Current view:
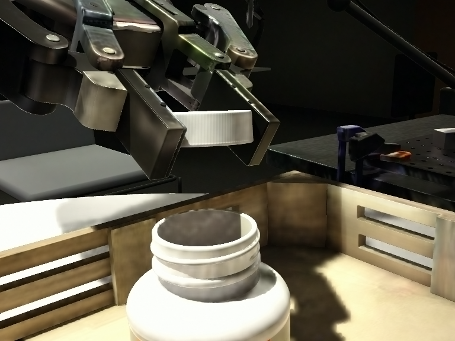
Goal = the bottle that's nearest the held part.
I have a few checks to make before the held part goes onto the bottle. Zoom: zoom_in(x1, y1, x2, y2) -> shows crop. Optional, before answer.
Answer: zoom_in(90, 70, 320, 300)
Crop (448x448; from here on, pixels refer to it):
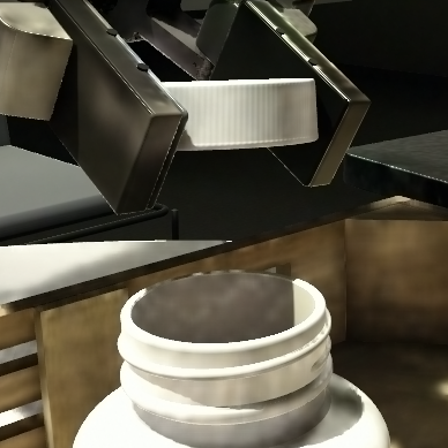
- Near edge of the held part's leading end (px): [212, 149]
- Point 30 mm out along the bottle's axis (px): [215, 131]
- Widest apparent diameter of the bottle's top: 206 px
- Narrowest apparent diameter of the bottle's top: 76 px
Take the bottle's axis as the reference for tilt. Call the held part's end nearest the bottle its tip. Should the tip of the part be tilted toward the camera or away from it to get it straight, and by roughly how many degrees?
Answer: Away from the camera, 8.9°
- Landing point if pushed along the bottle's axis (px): [217, 253]
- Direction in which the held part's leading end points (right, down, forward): [0.03, 0.99, 0.12]
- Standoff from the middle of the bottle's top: 22.2 mm
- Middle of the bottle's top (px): [223, 304]
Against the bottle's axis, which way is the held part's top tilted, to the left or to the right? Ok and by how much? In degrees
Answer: 0.6 degrees right
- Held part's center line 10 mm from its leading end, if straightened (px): [209, 90]
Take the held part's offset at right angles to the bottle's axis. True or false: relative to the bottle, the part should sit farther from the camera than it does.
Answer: False
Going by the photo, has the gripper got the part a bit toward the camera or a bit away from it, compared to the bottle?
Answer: A bit away from the camera, 26.8 mm.
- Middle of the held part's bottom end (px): [212, 142]
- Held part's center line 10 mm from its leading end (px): [210, 89]
